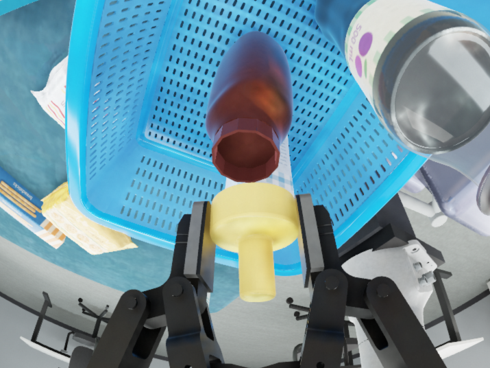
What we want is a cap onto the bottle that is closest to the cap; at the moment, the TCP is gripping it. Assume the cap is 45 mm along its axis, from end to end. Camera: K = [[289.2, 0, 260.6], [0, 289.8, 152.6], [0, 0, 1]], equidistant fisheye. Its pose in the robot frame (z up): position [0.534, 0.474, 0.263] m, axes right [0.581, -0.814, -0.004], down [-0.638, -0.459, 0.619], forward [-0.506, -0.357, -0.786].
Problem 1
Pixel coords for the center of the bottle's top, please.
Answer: [245, 158]
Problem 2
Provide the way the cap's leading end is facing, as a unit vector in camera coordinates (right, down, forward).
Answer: [-0.05, -0.74, 0.67]
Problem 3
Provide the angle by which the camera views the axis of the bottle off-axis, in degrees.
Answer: 39 degrees
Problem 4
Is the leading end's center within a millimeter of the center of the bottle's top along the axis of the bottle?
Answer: No
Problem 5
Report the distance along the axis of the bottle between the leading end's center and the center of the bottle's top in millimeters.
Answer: 20.1 mm
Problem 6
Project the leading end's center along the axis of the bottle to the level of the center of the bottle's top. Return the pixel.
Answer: [254, 178]
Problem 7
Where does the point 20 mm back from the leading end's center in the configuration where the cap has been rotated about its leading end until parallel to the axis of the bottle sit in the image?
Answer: [252, 241]
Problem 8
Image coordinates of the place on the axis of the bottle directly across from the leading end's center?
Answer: [243, 186]
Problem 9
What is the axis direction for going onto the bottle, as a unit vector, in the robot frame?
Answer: [0.00, 0.00, -1.00]
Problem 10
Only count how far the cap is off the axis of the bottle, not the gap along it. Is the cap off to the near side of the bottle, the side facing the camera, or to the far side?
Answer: far
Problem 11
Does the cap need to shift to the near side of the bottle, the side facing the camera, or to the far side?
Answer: near
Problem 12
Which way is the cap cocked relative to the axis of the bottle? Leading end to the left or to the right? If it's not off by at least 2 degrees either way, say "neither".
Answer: Left
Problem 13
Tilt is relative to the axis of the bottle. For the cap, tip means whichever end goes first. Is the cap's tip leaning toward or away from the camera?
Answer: It's leaning toward the camera.
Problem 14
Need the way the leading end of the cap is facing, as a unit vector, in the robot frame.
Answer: [0.11, 0.15, -0.98]
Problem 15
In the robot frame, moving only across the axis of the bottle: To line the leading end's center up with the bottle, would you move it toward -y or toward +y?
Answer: +y
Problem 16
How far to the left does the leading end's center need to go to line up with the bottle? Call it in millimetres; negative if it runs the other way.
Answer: 5.1
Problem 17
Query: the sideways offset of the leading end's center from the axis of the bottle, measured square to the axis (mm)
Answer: 14.3 mm
